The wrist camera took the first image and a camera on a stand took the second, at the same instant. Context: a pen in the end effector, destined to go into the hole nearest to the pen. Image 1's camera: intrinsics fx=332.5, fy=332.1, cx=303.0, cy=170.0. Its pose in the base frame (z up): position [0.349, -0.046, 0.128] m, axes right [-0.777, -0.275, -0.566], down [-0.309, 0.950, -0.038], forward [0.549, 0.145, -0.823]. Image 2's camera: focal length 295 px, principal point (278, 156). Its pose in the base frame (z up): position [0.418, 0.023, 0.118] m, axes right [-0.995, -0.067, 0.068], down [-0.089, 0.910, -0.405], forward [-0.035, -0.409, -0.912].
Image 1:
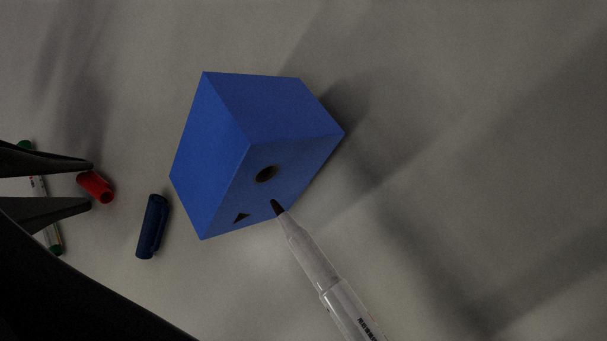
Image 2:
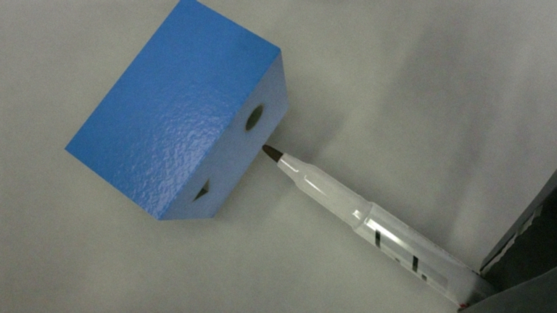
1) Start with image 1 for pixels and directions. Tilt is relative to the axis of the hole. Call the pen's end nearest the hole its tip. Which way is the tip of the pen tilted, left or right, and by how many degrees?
Left, 1.8 degrees
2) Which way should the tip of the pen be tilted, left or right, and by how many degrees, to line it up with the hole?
Right, 1.8 degrees
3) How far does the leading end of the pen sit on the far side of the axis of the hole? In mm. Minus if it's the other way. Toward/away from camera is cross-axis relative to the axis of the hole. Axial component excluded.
4.8
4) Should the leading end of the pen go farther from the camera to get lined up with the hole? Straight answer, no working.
No
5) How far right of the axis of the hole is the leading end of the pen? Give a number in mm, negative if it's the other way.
-3.5
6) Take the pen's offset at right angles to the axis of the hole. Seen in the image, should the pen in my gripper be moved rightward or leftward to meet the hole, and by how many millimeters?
Rightward, 3.5 mm
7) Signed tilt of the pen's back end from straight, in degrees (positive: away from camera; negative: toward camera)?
+3.6°
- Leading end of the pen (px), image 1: (271, 199)
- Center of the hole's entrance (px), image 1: (266, 174)
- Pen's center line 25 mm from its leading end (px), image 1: (311, 258)
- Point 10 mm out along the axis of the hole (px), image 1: (281, 196)
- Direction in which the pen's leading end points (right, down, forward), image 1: [-0.57, -0.75, 0.34]
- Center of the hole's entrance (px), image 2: (254, 118)
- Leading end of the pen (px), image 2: (262, 146)
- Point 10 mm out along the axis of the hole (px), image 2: (281, 134)
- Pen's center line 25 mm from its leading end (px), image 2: (331, 193)
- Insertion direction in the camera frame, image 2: [-0.83, -0.54, 0.18]
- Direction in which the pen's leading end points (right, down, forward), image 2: [-0.81, -0.57, 0.12]
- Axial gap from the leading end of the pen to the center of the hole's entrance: 7.1 mm
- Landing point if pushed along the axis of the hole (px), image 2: (243, 133)
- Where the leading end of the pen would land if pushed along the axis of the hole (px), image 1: (261, 184)
